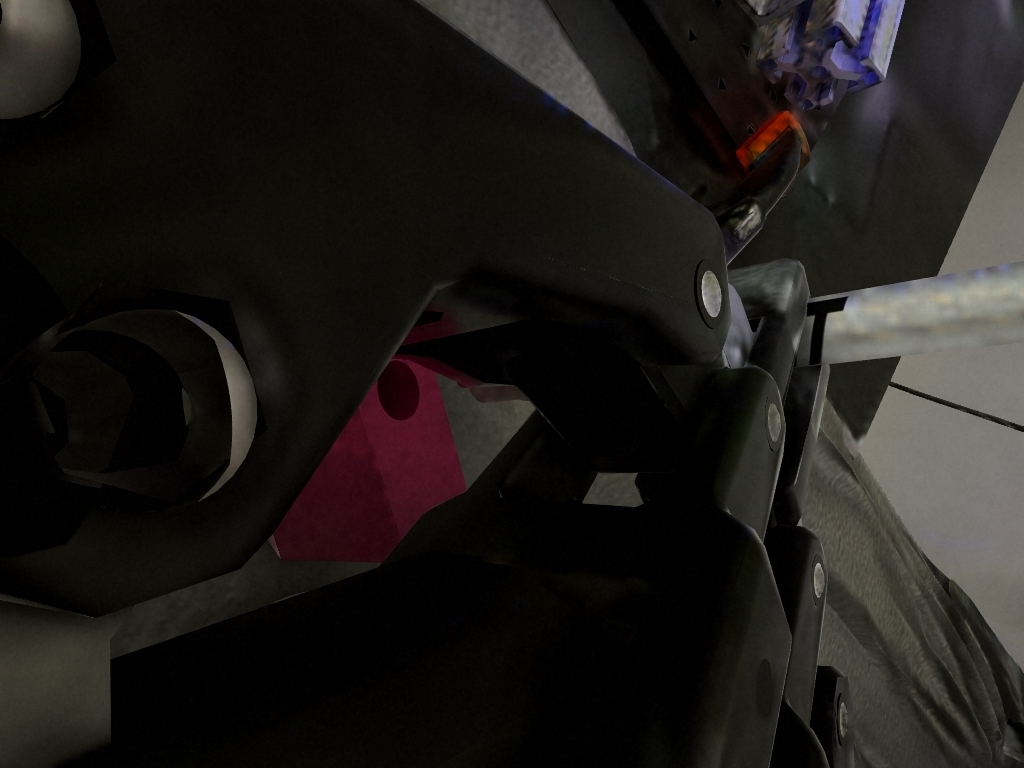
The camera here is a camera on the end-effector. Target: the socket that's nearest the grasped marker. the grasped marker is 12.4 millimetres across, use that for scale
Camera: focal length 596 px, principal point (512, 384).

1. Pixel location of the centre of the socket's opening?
(399, 390)

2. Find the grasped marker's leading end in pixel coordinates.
(458, 381)

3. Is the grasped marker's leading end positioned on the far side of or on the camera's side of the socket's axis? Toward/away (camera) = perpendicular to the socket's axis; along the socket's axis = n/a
Far side

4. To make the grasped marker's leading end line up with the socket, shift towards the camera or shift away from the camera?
Towards

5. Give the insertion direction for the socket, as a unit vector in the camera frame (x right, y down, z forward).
[-0.84, 0.13, 0.52]

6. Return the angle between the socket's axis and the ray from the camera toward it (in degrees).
48.1°

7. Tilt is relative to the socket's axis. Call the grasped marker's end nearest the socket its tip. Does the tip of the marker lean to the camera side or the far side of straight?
It leans to the far side, by 5.4°.

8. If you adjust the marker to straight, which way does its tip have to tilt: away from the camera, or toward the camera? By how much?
Toward the camera, 5.4 degrees

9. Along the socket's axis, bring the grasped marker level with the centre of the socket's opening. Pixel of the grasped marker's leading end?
(419, 388)

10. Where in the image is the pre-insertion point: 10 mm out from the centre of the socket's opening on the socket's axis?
(432, 384)

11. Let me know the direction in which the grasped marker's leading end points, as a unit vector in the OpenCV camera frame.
[-0.80, 0.10, 0.60]

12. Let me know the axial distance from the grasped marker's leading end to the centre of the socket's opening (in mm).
12 mm
